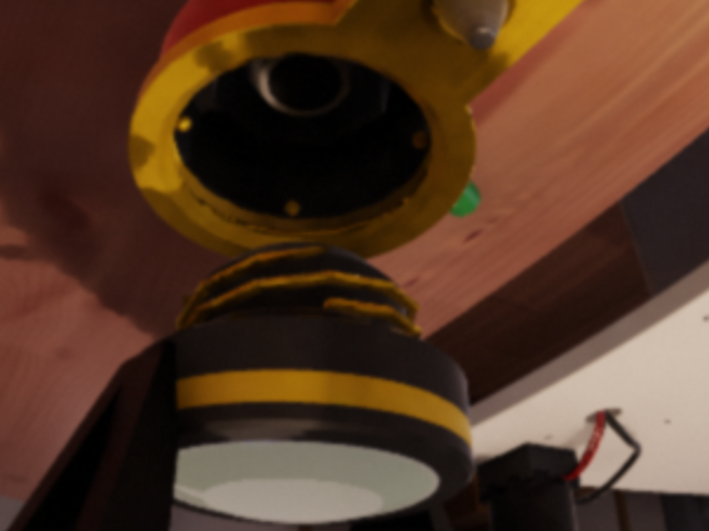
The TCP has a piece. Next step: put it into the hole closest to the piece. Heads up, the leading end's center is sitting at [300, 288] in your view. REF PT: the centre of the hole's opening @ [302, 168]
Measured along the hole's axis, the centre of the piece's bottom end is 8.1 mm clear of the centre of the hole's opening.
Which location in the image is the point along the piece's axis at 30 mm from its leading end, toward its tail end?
[294, 456]
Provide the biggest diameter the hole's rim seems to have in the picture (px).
284 px
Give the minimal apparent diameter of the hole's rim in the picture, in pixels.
195 px
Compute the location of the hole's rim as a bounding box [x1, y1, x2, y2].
[159, 56, 444, 252]
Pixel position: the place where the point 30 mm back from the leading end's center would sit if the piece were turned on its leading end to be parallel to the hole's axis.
[298, 456]
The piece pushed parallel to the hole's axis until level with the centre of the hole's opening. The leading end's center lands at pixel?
[300, 249]
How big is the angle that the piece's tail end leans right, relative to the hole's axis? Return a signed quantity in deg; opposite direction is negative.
-1
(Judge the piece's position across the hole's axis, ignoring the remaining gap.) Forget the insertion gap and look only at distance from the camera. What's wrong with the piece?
Too far from the camera.
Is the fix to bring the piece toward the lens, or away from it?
Toward the lens, 21 mm.
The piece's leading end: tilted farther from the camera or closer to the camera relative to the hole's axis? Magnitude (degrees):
0 degrees
